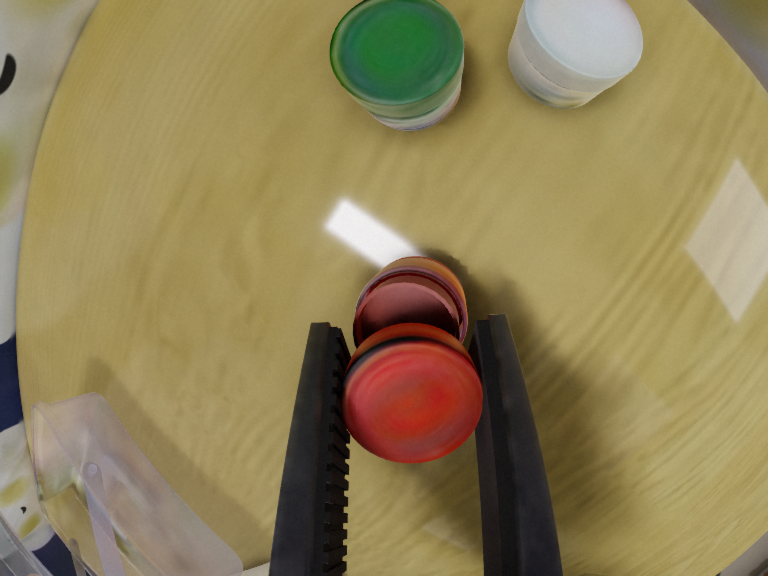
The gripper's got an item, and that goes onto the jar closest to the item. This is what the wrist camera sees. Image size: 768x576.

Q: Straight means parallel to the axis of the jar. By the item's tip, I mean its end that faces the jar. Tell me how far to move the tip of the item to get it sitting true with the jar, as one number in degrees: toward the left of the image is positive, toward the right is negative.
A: -6°

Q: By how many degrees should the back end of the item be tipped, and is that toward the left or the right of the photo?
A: 6°, toward the left.

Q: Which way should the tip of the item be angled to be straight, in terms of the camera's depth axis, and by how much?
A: Toward the camera, 6°

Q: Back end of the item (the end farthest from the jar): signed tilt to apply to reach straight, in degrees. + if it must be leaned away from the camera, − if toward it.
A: 6°

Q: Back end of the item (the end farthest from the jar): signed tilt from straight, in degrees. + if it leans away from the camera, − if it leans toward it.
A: -6°

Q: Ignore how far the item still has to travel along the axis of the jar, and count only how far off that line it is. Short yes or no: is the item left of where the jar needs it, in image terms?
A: No

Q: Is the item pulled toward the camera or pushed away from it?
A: pushed

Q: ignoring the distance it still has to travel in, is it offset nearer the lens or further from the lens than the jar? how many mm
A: further from the lens, 10.9 mm

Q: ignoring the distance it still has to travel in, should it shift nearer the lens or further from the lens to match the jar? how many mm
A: nearer the lens, 10.9 mm
